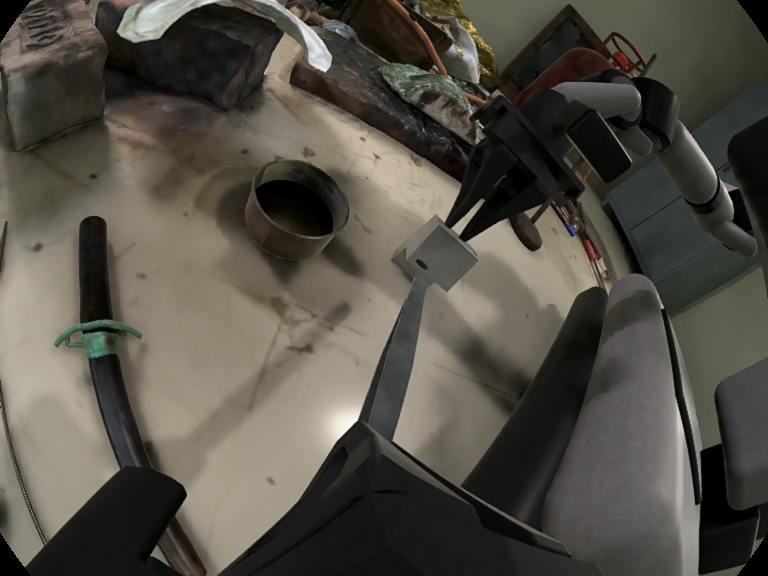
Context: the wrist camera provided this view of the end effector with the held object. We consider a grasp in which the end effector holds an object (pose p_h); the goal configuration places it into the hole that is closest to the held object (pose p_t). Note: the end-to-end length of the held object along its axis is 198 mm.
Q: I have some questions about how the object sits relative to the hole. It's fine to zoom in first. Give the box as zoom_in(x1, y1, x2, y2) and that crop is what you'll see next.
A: zoom_in(360, 230, 460, 330)
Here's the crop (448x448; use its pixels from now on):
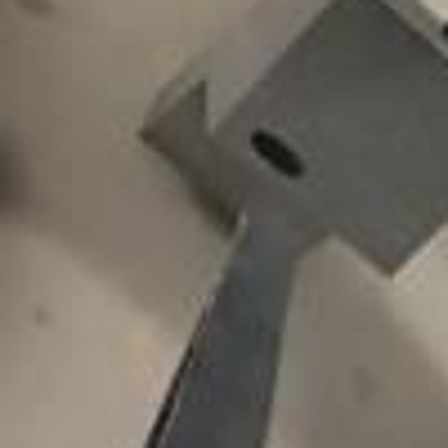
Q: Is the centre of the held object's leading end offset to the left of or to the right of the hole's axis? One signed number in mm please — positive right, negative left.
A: -2.4
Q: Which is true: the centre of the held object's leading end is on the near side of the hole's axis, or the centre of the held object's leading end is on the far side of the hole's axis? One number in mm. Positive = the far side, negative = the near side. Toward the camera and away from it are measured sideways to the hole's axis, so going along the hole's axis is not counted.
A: -0.8
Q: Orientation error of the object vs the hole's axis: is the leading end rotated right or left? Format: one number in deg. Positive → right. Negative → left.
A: 9
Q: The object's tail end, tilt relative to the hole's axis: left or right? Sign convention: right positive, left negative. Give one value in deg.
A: -9
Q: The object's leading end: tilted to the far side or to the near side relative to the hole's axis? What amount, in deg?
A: 2° to the far side
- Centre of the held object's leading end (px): [273, 221]
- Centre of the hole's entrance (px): [278, 154]
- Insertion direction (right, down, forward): [0.06, -0.44, 0.90]
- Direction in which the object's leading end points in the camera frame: [0.22, -0.41, 0.88]
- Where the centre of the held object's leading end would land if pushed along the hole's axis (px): [265, 152]
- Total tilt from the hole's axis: 9°
